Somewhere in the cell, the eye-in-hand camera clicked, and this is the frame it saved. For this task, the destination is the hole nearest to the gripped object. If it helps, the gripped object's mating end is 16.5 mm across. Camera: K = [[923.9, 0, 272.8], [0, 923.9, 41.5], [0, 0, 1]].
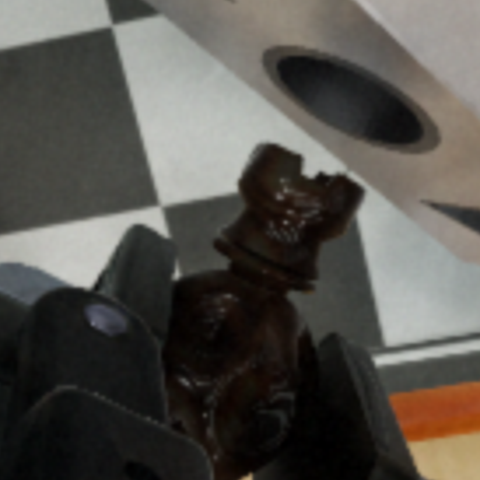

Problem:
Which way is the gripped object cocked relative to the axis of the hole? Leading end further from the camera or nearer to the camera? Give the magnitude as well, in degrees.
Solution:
Nearer, 11 degrees
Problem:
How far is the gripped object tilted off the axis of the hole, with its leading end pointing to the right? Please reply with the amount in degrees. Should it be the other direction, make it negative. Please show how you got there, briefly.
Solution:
Leading end at (312, 163)
30 mm back along its center line: (217, 374)
If it were straight, that would be at (205, 371)
The difference has a component of 12.0 px to the right
At about 7.94 px/mm, that's 12.0 / 7.94 = 1.5 mm
Its tail end leans asin(1.5 / 30) = 3° that way, so its leading end points to the left
=> -3
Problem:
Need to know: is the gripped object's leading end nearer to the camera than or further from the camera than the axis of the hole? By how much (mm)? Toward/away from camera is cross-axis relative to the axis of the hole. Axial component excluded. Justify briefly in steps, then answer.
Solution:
Leading end at (312, 163), hole at (348, 101)
Gap along the axis ≈ 9.6 mm
Pushed straight in, it lands at (343, 103)
Its miss has a component of 4.1 px further from the camera
Scale that way ≈ 2.47 px/mm
Offset = 4.1 / 2.47 = 1.7 mm
=> Further, 1.7 mm
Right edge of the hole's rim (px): (421, 139)
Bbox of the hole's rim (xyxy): [276, 55, 423, 144]
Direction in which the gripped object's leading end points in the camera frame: [0.42, -0.89, 0.18]
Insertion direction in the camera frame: [0.46, -0.81, 0.36]
